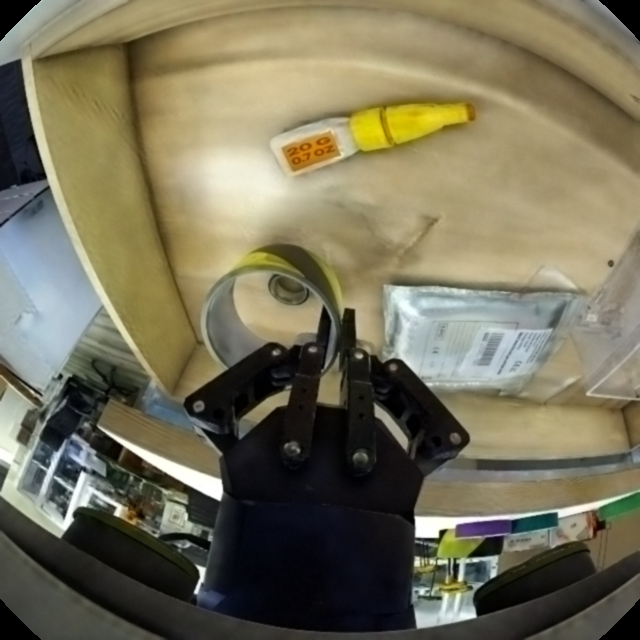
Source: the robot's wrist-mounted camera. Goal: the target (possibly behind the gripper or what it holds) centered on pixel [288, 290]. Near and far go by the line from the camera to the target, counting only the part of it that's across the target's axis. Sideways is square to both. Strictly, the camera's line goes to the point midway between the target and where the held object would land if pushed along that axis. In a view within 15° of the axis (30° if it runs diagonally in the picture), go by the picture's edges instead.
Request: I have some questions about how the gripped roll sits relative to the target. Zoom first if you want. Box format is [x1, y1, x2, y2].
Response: [170, 220, 370, 420]
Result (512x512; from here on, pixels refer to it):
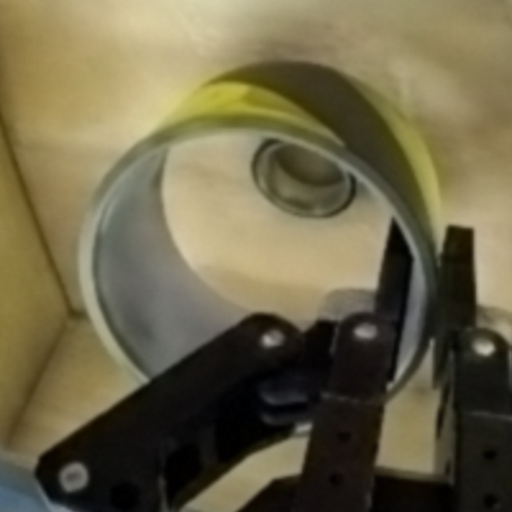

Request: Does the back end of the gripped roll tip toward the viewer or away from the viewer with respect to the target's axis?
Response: Toward

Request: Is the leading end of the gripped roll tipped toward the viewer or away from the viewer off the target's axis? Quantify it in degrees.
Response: Away, 21.3 deg

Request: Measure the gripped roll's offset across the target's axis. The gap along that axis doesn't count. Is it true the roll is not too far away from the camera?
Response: Yes

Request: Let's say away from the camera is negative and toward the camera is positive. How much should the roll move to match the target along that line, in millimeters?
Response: -7.4 mm

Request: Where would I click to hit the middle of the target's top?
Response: (303, 179)

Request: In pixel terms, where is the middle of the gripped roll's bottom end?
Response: (289, 206)

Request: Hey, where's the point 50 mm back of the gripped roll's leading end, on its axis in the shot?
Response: (251, 292)

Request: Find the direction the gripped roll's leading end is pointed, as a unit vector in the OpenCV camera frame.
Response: [0.07, -0.46, 0.89]

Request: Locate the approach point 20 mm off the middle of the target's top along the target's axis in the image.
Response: (285, 223)

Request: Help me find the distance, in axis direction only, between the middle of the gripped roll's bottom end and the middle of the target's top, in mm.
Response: 19.6 mm

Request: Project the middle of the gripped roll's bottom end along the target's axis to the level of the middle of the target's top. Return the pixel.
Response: (307, 162)

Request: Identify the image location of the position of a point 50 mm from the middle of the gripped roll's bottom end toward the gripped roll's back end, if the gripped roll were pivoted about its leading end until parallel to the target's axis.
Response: (236, 343)
